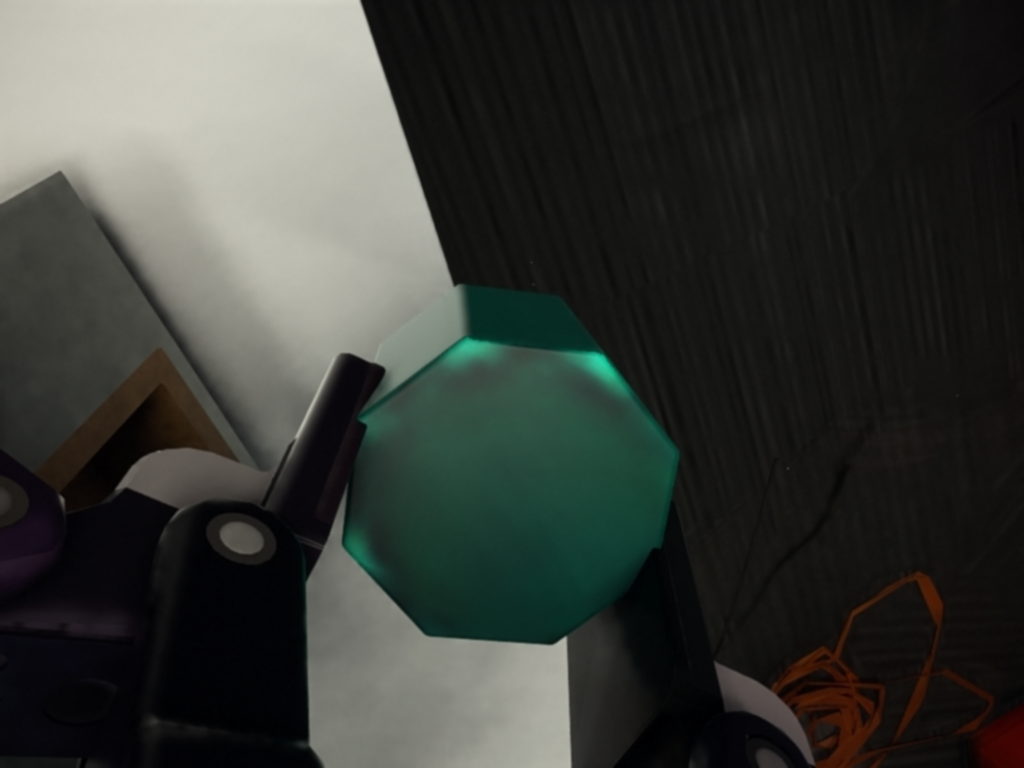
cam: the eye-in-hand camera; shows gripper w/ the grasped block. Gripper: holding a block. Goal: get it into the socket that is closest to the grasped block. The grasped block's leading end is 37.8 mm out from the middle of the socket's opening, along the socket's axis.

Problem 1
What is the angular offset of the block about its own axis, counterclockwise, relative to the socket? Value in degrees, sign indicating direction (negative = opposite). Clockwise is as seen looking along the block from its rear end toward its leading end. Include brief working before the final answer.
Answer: Across its leading end, its midline runs from (350, 475) to (435, 570)
Matched to the socket, that would run from (349, 479) to (435, 566)
So it's rolled about 8° clockwise
Answer: -8
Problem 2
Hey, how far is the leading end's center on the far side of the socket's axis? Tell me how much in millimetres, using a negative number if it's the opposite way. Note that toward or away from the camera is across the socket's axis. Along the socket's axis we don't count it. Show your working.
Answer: Leading end at (393, 523), socket at (169, 555)
Gap along the axis ≈ 37.8 mm
Pushed straight in, it lands at (177, 578)
Its miss has a component of 3.7 px away from the camera
Scale that way ≈ 4.63 px/mm
Offset = 3.7 / 4.63 = 0.8 mm
Answer: 0.8
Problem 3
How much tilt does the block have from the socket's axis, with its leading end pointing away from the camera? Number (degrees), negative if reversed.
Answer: -9
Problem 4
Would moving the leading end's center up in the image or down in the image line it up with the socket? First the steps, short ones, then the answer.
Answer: Leading end at (393, 523), socket at (169, 555)
Gap along the axis ≈ 37.8 mm
Pushed straight in, it lands at (177, 578)
Its miss has a component of 24.7 px down in the image
Scale that way ≈ 6.61 px/mm
Offset = 24.7 / 6.61 = 3.7 mm
Answer: Up
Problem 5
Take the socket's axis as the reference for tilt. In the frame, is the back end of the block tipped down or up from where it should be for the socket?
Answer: up
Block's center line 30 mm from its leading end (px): (565, 395)
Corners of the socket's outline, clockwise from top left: (161, 379), (282, 556), (178, 757), (2, 555)
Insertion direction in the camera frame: [-0.91, 0.27, 0.31]
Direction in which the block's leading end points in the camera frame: [-0.79, 0.60, 0.11]
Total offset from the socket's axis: 3.8 mm
